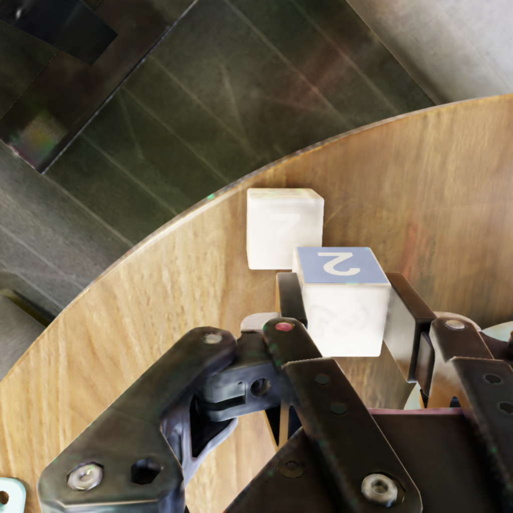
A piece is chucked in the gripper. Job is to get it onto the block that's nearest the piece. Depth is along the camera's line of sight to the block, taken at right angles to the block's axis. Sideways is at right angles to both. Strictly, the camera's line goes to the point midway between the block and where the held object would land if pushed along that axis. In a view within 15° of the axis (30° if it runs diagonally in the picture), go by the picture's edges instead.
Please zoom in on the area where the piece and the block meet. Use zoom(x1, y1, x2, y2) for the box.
zoom(210, 150, 430, 370)
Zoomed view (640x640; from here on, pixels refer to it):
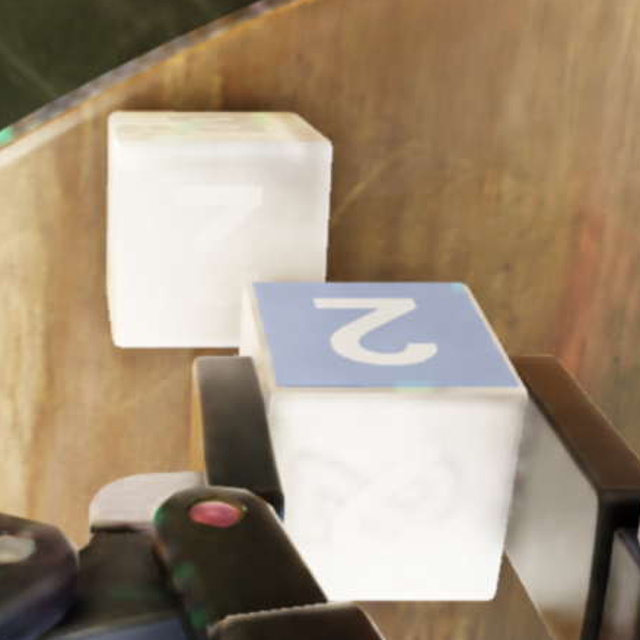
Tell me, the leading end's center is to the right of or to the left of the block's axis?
Right
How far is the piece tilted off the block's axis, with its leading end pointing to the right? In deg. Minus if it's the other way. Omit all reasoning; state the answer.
6
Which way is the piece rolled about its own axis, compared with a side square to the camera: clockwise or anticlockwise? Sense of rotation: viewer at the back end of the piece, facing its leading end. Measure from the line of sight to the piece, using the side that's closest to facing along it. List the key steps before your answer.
Across its leading end, its midline runs from (236, 378) to (454, 378)
Square to the camera, that would run from (241, 411) to (452, 344)
So it's rolled about 21° clockwise
=> Clockwise
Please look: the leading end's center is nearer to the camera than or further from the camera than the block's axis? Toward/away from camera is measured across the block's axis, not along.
Further
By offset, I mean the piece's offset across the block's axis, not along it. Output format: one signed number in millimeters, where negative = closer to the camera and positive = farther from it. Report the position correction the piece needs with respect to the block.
-22.4
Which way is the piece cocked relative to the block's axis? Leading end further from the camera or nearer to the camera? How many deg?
Nearer, 9°
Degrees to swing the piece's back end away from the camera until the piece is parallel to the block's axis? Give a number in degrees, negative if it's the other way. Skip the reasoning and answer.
-9
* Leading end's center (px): (345, 378)
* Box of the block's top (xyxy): [112, 138, 333, 349]
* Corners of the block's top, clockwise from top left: (114, 138), (333, 139), (323, 349), (112, 349)
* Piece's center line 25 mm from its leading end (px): (380, 481)
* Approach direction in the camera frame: [-0.05, -0.27, 0.96]
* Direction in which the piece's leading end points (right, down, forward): [-0.03, -0.44, 0.90]
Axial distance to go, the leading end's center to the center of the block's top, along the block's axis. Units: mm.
Hard to tell from nearly end-on: probably 3 to 23 mm. A look from the side would help.
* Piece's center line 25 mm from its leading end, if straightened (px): (387, 445)
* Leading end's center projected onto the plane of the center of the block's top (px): (333, 359)
